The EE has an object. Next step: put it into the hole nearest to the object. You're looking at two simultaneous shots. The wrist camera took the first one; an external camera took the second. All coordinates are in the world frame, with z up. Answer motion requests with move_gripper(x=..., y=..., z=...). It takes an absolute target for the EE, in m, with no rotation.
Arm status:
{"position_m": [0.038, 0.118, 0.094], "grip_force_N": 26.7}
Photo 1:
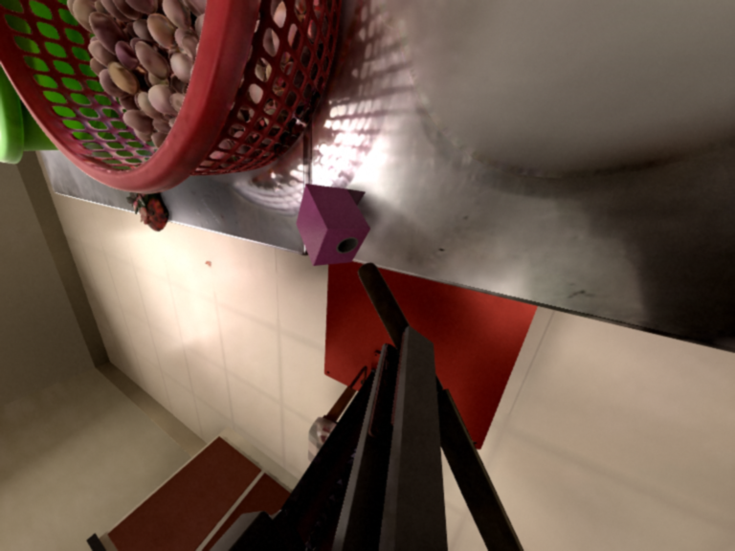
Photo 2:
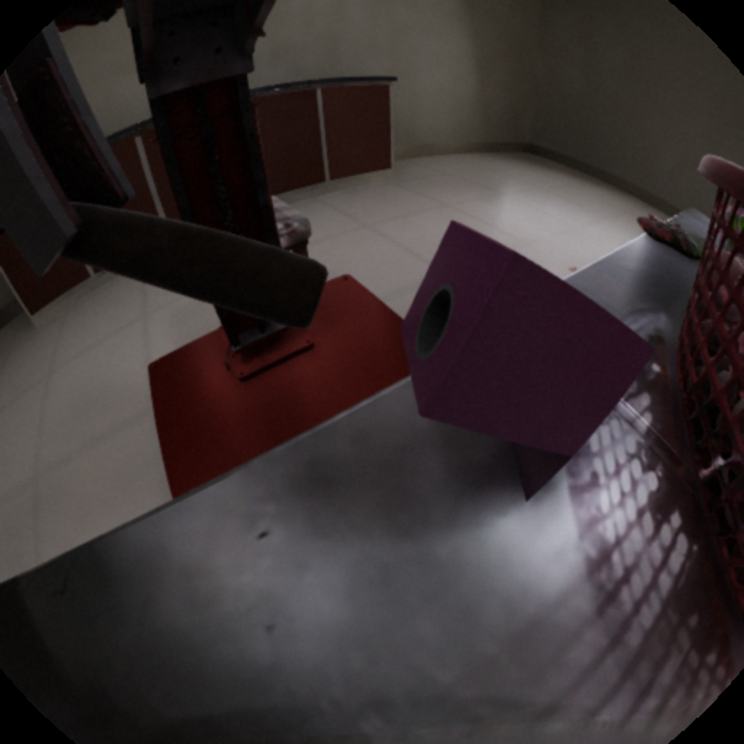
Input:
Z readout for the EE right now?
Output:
0.094 m
